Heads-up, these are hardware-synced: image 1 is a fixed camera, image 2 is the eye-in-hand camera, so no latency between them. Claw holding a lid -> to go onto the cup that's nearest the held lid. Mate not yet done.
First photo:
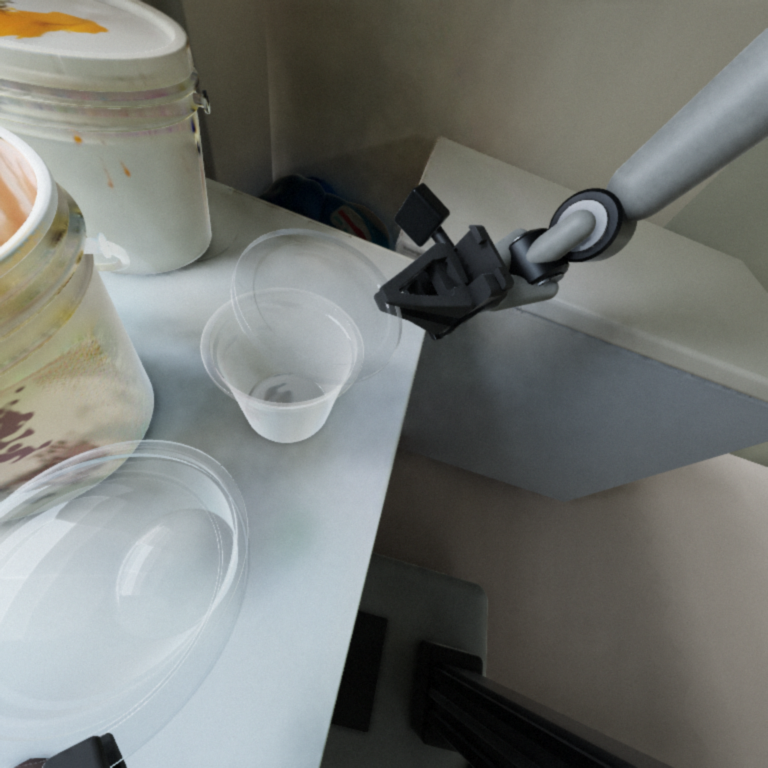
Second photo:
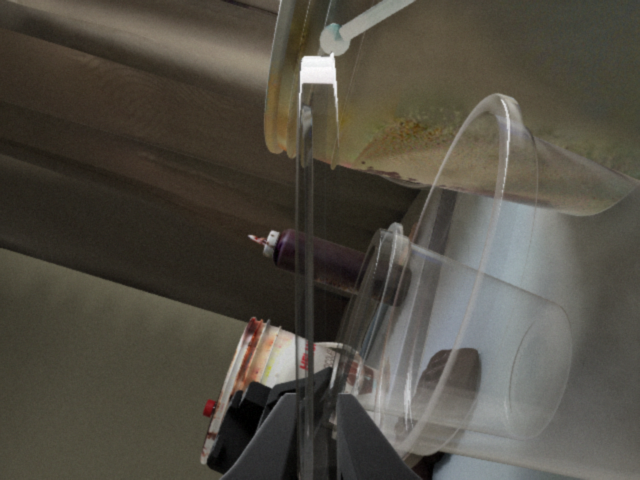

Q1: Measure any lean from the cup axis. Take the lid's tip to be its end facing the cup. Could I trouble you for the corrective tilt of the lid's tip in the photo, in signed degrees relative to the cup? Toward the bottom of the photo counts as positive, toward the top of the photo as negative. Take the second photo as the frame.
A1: +17°

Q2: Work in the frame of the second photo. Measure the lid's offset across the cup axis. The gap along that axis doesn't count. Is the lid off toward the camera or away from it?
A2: toward

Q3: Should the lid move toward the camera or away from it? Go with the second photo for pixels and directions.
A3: away

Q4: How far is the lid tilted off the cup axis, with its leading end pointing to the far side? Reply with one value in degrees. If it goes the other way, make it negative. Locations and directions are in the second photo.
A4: 1
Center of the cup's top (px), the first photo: (288, 340)
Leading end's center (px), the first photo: (326, 305)
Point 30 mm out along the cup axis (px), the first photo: (288, 313)
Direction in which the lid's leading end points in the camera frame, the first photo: [-0.48, 0.35, 0.81]
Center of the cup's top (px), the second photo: (428, 276)
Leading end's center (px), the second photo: (330, 291)
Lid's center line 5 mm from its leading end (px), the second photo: (312, 291)
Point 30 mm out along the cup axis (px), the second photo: (339, 249)
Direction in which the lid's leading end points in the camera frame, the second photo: [1.00, 0.00, 0.01]
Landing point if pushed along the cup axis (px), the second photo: (433, 322)
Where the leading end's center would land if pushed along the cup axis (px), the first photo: (322, 331)

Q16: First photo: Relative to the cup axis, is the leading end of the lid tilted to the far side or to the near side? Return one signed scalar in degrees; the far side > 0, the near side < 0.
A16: 10

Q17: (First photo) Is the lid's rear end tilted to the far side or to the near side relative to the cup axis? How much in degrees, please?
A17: Near side, 10°
